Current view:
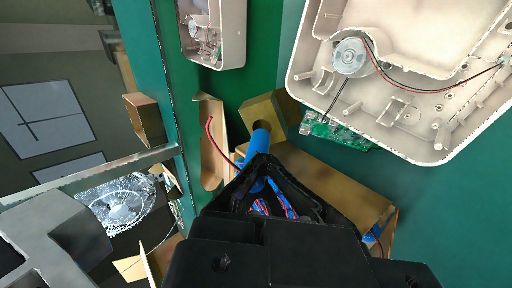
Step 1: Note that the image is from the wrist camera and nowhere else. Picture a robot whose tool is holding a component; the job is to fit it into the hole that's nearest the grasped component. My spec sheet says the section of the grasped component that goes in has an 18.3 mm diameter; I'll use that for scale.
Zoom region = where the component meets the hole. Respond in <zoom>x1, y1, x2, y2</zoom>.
<zoom>190, 80, 290, 180</zoom>
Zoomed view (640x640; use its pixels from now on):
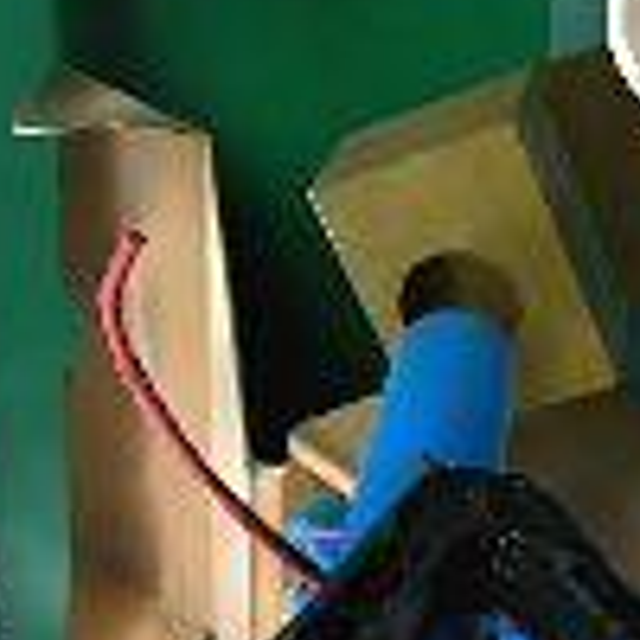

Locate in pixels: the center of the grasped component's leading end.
[454, 362]

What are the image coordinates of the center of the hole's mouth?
[459, 308]

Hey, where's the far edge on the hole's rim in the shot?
[443, 359]

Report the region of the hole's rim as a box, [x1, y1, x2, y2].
[398, 251, 521, 362]

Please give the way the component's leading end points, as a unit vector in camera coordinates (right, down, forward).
[0.12, -0.53, 0.84]

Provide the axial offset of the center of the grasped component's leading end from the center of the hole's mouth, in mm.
6.5 mm

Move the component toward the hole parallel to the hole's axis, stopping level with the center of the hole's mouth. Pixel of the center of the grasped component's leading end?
[461, 341]

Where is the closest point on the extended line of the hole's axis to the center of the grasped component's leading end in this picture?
[453, 328]

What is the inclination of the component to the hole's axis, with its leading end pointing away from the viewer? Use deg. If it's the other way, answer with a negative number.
1

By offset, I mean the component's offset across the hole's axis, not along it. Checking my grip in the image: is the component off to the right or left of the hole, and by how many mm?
Right, 1.7 mm

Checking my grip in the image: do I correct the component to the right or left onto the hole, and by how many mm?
Left, 1.7 mm

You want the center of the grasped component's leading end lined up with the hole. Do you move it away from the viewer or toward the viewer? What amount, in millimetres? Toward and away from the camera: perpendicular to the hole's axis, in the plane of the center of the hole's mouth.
toward, 5.5 mm

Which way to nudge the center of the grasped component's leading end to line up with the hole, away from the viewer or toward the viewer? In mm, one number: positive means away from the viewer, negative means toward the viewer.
-5.5

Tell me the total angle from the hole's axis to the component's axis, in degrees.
3°
